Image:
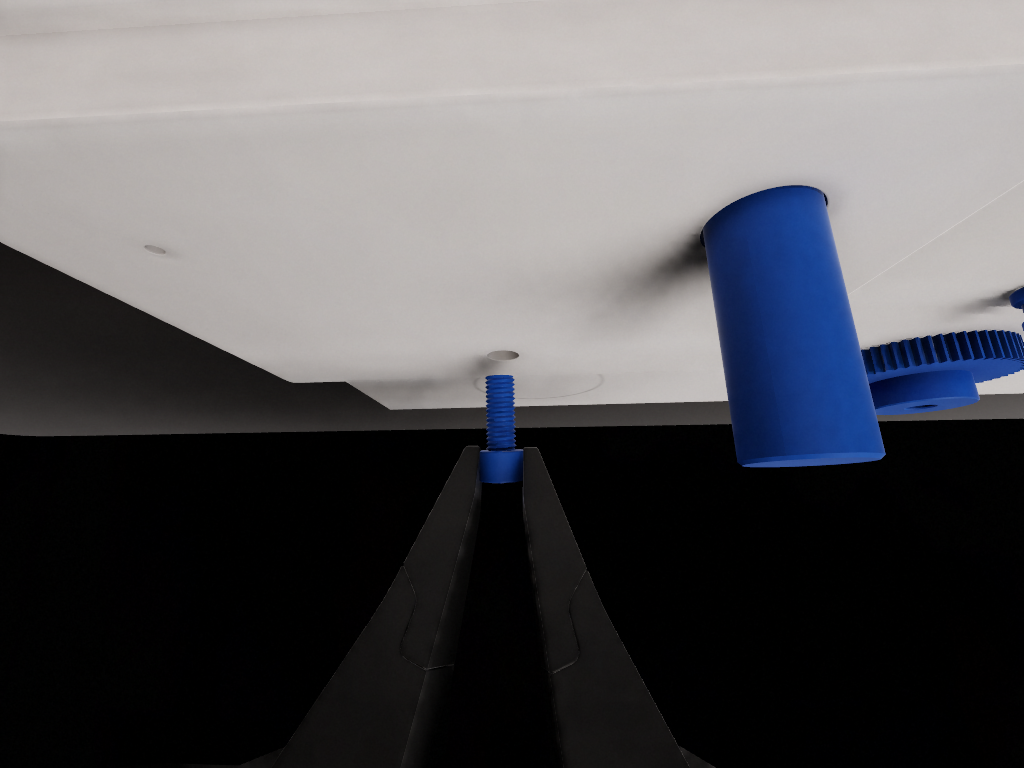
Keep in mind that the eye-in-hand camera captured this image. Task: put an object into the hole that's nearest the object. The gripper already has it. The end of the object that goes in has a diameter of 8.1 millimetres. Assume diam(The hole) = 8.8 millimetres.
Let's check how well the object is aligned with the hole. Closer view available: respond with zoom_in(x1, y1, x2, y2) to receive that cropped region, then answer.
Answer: zoom_in(370, 260, 590, 480)
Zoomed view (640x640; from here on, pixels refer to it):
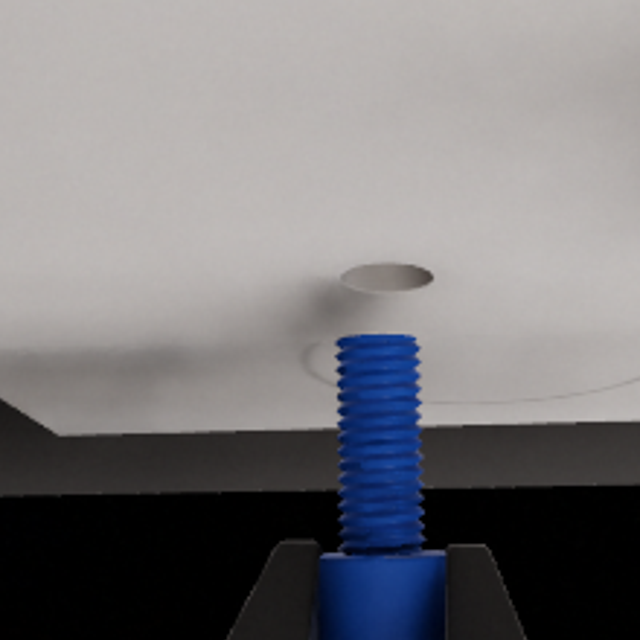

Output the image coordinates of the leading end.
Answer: [378, 339]

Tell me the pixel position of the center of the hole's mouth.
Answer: [387, 279]

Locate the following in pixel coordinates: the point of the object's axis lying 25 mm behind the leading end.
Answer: [383, 604]

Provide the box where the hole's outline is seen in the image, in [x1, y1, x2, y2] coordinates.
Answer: [341, 264, 432, 293]

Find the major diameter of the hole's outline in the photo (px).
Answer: 91 px

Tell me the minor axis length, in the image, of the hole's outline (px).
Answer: 29 px

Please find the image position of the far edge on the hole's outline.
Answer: [387, 293]

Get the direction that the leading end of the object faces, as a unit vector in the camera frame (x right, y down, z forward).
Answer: [-0.02, -0.99, 0.10]

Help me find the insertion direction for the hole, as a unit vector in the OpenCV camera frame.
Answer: [-0.02, -0.97, 0.26]

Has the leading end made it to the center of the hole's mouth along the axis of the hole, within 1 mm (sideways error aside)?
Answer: no

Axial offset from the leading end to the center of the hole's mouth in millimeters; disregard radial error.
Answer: 7.0 mm

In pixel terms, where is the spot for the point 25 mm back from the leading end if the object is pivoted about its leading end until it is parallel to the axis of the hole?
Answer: [380, 605]

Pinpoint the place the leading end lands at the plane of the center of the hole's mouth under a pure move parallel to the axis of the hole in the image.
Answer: [377, 269]

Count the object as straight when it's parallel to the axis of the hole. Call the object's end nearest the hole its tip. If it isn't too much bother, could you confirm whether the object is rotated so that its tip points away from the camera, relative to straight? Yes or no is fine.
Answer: No

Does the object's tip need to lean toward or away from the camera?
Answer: It needs to lean away from the camera.

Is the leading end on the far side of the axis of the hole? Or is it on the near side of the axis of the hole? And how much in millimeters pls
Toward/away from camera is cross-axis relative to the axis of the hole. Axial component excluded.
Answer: near side, 2.9 mm

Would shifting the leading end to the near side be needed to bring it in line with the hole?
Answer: no

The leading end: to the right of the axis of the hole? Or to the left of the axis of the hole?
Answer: left
